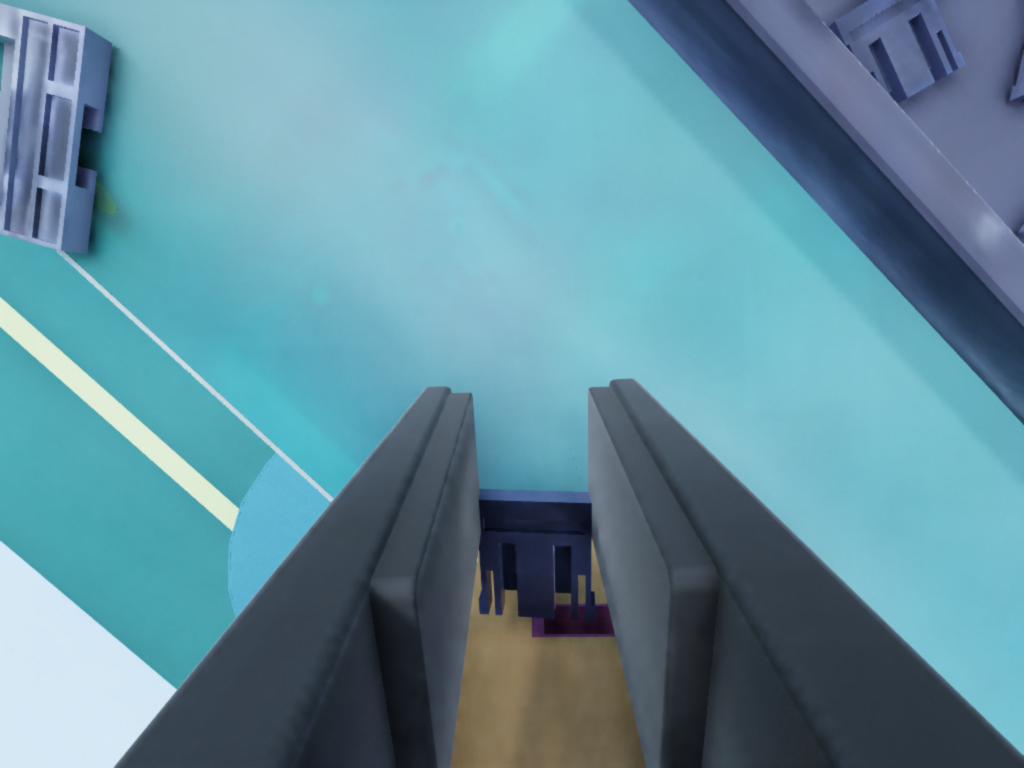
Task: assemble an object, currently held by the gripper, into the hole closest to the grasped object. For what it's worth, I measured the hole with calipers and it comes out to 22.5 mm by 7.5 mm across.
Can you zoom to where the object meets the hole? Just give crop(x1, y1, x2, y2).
crop(230, 228, 770, 768)
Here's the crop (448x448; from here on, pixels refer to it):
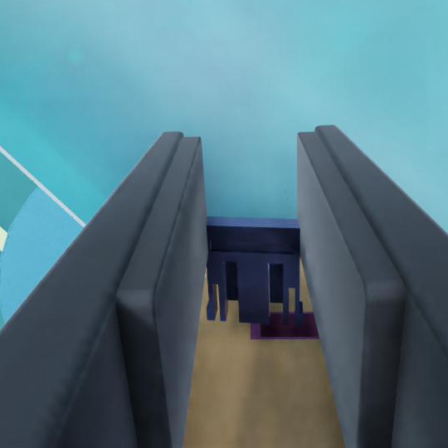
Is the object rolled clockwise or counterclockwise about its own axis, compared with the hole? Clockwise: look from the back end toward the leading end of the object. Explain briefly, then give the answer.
Across its leading end, its midline runs from (208, 314) to (302, 319)
Matched to the hole, that would run from (208, 317) to (302, 316)
So it's rolled about 6° clockwise
So: clockwise
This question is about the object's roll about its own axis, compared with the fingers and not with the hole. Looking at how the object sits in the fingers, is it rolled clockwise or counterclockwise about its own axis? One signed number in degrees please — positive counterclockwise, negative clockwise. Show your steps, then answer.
Across its leading end, its midline runs from (208, 314) to (302, 319)
Square in the fingers, that would run from (208, 317) to (302, 315)
So it's rolled about 7° clockwise
So: -7
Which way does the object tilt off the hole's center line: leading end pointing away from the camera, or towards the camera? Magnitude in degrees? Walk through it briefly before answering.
Leading end at (254, 316)
20 mm back along its center line: (252, 225)
If it were straight, that would be at (252, 219)
The difference has a component of 4.9 px towards the camera
At about 2.1 px/mm, that's 4.9 / 2.1 = 2.3 mm
Its back end leans asin(2.3 / 20) = 7° that way, so its leading end points away from the camera
So: away, 7°
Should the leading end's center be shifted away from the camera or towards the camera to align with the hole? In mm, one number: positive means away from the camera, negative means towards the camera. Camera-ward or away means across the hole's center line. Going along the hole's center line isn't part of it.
4.4
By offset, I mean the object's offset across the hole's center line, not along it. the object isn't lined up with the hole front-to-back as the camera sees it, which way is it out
forward, toward the camera
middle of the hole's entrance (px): (315, 324)
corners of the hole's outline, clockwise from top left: (259, 313), (365, 313), (376, 336), (260, 337)
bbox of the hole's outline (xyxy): [259, 313, 376, 337]
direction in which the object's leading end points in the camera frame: [0.04, 0.96, 0.27]
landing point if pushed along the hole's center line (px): (255, 336)
